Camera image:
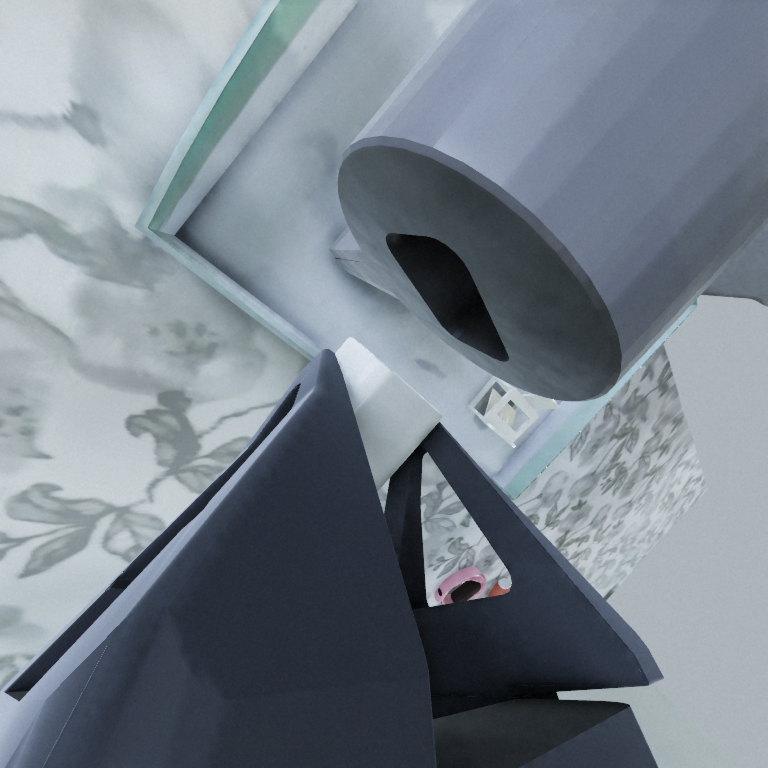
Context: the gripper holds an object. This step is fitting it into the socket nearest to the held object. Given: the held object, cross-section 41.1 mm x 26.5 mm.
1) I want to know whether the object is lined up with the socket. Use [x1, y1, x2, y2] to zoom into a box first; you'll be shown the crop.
[290, 150, 570, 430]
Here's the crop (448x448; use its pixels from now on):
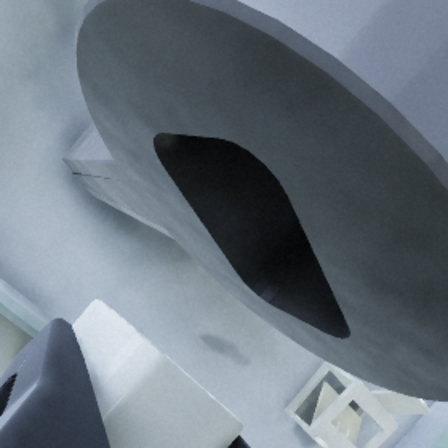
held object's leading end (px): [174, 363]
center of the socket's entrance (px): [255, 247]
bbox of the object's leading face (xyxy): [96, 296, 246, 425]
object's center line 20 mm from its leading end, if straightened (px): [113, 431]
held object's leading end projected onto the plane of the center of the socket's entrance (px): [244, 285]
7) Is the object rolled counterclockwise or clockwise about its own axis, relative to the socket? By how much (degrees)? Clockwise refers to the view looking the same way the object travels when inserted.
counterclockwise, 3°
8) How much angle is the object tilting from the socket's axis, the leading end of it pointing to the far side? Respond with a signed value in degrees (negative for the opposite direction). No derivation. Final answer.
0
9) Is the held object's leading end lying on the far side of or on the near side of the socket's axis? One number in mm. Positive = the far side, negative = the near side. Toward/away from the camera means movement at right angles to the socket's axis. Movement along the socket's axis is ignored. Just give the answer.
23
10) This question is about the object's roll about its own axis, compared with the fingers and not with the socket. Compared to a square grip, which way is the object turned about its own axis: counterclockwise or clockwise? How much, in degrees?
clockwise, 9°
